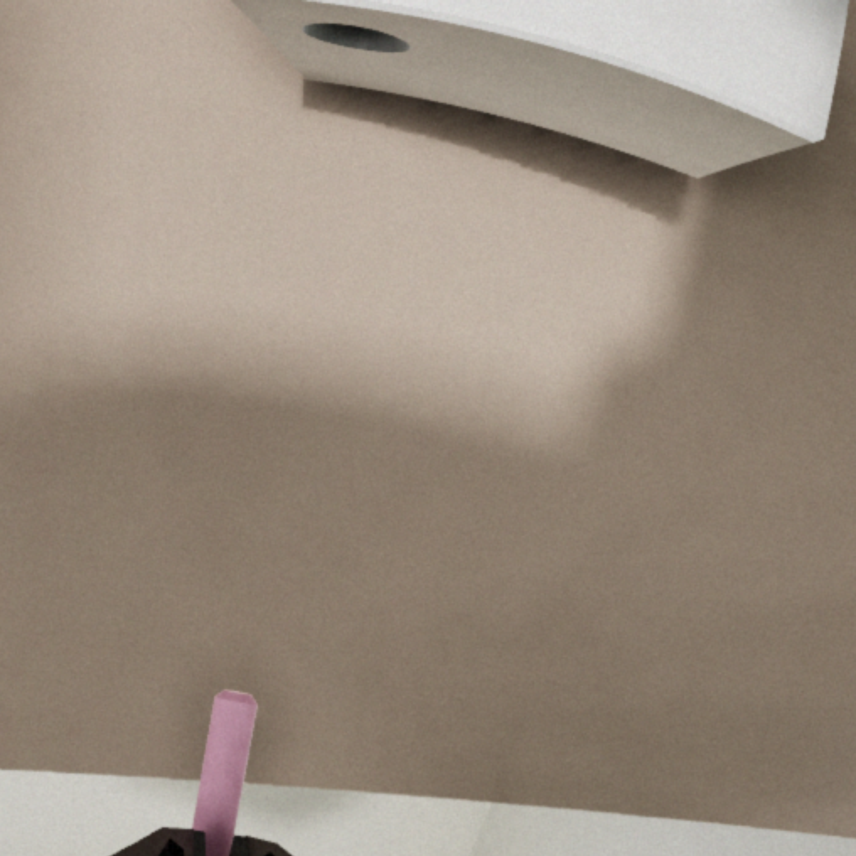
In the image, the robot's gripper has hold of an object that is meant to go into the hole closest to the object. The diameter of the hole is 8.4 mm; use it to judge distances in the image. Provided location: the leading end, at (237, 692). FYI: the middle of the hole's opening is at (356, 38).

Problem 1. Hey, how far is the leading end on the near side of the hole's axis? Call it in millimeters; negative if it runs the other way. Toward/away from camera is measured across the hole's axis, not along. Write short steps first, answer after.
Leading end at (237, 692), hole at (356, 38)
Gap along the axis ≈ 62.4 mm
Pushed straight in, it lands at (350, 38)
Its miss has a component of 1.5 px to the far side
Scale that way ≈ 2.63 px/mm
Offset = 1.5 / 2.63 = 0.6 mm
Answer: -0.6

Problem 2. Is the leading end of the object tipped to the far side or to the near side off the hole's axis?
Far side
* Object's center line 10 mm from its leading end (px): (220, 788)
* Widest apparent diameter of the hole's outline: 110 px
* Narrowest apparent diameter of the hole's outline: 22 px
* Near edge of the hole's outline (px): (358, 26)
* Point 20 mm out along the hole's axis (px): (318, 261)
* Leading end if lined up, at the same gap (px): (241, 695)
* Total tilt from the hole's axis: 26°
